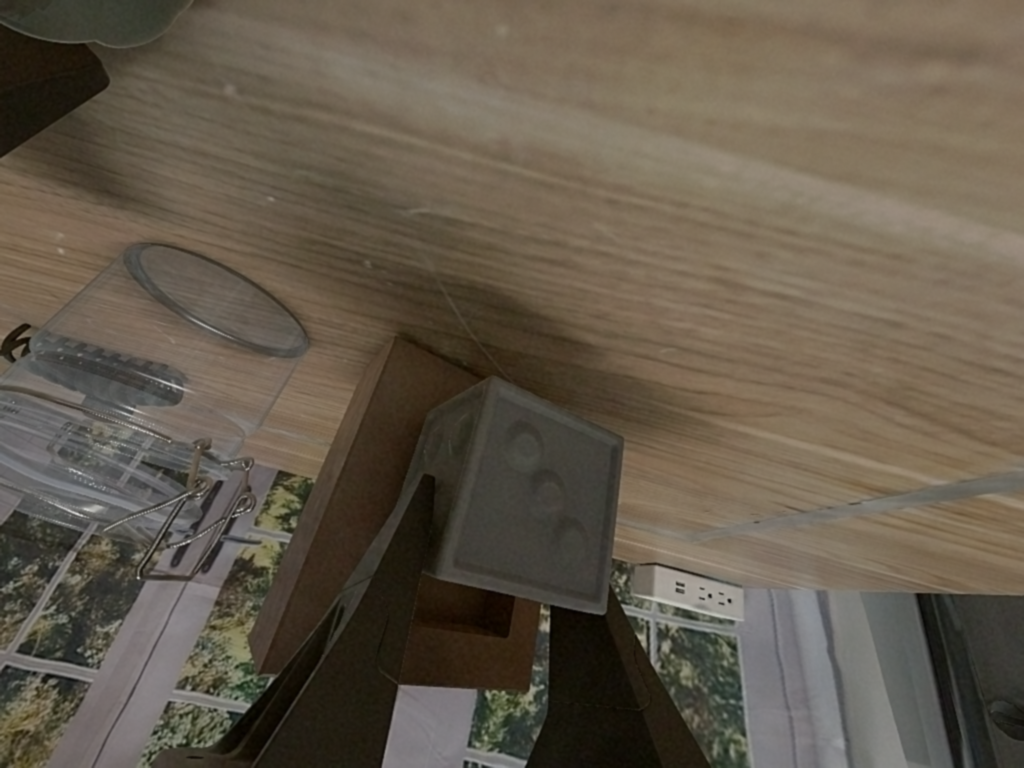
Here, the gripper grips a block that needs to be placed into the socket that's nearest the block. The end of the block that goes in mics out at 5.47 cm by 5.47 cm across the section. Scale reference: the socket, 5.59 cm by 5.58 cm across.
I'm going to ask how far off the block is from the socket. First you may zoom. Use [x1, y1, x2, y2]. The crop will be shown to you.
[230, 220, 730, 720]
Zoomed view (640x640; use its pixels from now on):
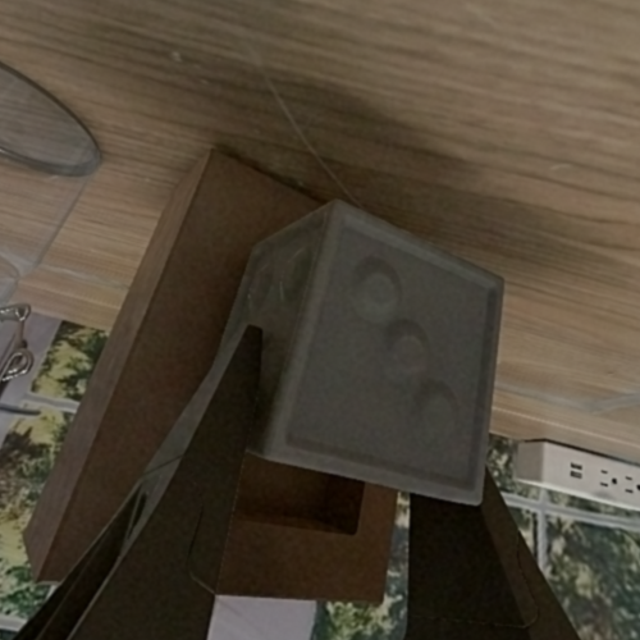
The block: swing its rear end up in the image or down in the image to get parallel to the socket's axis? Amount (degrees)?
up, 2°
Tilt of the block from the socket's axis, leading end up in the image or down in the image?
up
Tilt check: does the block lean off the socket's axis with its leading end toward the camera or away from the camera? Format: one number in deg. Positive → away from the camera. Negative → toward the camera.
5
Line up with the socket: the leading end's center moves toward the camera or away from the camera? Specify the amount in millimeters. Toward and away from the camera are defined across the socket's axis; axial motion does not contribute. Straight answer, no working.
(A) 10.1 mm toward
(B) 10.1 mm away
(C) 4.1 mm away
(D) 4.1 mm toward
B
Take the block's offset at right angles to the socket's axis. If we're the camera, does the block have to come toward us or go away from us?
away from us
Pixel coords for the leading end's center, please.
(305, 354)
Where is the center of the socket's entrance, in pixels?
(306, 428)
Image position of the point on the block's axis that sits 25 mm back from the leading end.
(344, 352)
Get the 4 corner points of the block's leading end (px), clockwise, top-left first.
(252, 243), (391, 299), (358, 465), (190, 427)
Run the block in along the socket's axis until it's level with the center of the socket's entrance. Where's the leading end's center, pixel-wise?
(285, 355)
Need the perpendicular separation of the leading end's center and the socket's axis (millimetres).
24.6 mm
